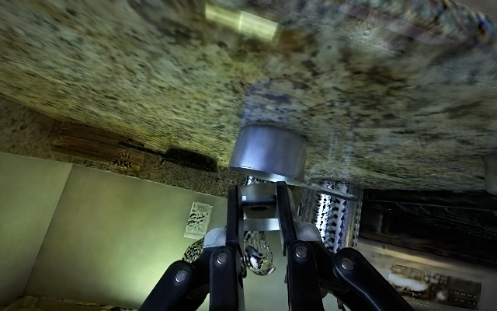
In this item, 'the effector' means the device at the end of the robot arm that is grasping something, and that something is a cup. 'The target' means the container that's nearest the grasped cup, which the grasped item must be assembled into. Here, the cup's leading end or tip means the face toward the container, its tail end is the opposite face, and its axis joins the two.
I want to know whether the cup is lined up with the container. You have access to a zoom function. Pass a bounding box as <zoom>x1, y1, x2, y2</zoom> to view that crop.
<zoom>190, 120, 320, 250</zoom>
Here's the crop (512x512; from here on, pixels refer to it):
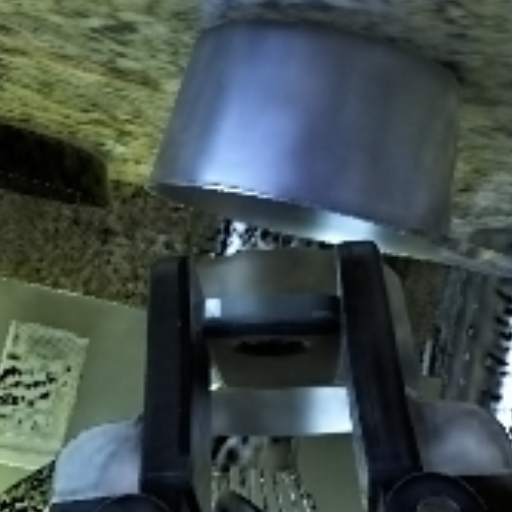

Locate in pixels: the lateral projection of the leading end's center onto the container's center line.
[279, 285]

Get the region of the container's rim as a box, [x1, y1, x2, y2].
[149, 184, 444, 256]

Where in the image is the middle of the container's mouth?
[293, 222]

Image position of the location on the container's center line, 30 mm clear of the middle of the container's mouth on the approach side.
[270, 328]

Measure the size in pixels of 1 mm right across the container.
3.6

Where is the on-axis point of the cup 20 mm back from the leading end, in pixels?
[285, 358]

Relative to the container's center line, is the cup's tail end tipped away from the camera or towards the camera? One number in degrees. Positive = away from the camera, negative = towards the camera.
-18

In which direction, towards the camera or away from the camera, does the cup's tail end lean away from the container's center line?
Towards

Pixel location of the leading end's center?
[281, 286]

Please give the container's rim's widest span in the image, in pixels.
302

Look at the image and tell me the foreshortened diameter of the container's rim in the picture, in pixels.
31

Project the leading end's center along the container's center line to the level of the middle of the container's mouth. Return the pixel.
[295, 222]

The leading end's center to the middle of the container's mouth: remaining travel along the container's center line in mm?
18.2 mm

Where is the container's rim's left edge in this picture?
[149, 190]
